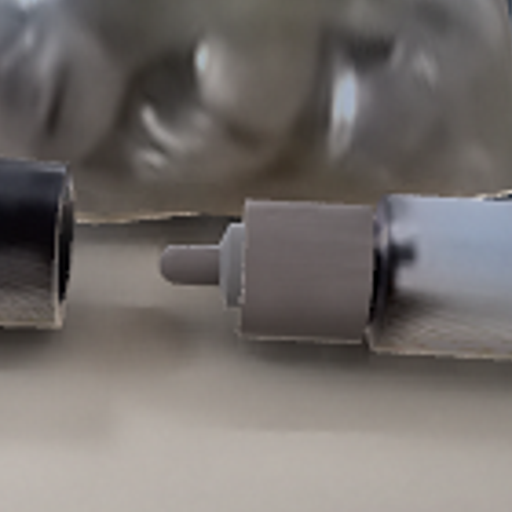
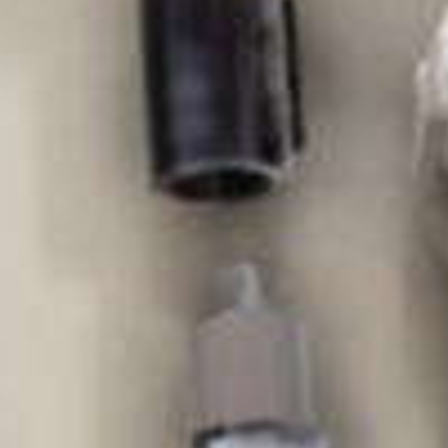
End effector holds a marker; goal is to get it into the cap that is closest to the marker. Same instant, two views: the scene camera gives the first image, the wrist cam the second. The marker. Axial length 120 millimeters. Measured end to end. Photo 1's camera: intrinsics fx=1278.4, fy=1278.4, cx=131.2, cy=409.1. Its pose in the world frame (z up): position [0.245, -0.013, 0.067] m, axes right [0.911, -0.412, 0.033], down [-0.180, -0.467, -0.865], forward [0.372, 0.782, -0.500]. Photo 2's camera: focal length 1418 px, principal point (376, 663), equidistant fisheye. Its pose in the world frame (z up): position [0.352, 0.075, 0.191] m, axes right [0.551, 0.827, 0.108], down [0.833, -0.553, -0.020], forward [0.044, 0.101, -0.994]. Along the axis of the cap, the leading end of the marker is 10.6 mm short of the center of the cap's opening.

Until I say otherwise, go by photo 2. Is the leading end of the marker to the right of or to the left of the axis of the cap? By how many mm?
Right, 1.7 mm

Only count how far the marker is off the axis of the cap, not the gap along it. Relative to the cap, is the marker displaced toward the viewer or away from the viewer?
Away from the viewer

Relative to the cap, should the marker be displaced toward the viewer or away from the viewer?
Toward the viewer
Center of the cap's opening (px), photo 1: (64, 247)
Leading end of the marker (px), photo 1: (157, 264)
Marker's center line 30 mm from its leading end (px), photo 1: (420, 278)
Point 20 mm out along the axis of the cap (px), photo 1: (240, 260)
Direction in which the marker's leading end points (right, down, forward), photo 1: [-1.00, -0.06, 0.04]
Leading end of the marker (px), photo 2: (237, 262)
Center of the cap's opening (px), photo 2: (220, 184)
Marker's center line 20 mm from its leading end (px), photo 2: (250, 407)
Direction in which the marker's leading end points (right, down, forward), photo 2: [-0.10, -1.00, 0.01]
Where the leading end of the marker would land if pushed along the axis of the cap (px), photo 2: (233, 188)
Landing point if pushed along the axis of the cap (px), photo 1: (66, 257)

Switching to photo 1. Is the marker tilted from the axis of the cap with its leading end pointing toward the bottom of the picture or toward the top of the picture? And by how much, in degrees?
Down, 1 degree
